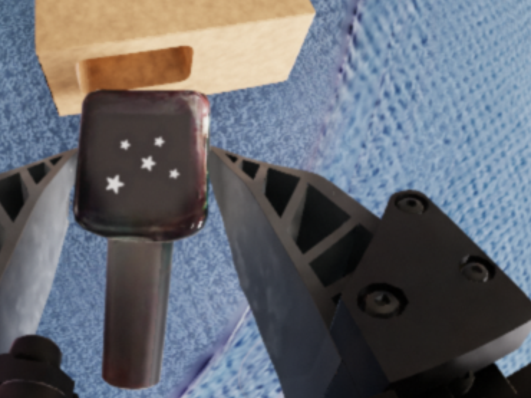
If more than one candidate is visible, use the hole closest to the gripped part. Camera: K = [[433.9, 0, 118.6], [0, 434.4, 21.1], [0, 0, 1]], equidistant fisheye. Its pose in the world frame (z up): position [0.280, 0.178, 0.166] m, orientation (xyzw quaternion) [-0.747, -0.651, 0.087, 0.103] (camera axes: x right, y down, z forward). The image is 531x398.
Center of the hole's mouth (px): (135, 71)
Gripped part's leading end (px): (148, 98)
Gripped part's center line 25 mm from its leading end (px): (143, 189)
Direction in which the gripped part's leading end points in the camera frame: [0.06, -0.90, 0.43]
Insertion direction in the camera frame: [-0.13, -0.75, 0.64]
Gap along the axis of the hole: 12.4 mm
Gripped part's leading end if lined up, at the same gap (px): (141, 107)
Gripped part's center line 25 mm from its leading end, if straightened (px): (164, 183)
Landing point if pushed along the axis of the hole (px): (141, 62)
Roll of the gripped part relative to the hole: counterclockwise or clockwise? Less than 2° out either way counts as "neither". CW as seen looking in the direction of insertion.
Counterclockwise
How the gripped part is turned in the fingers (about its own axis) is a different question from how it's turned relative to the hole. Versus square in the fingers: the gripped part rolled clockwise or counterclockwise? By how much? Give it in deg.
8° counterclockwise
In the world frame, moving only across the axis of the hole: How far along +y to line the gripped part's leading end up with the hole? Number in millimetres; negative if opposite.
-1.8
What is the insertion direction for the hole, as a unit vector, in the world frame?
[-0.91, 0.00, -0.42]
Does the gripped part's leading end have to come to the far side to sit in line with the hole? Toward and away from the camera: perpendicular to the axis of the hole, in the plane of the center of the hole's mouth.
Yes
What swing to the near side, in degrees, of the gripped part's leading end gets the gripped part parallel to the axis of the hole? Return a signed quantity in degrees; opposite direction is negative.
-14
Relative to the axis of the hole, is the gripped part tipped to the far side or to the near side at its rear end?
Far side
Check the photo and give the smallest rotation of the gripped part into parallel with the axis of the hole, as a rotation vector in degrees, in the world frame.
[-5, -14, 11]
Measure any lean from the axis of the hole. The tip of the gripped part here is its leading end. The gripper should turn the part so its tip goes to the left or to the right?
So the tip goes to the left.
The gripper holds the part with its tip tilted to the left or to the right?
The tip is tilted to the right.
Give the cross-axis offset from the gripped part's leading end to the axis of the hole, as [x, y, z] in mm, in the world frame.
[1.8, -1.8, -3.9]
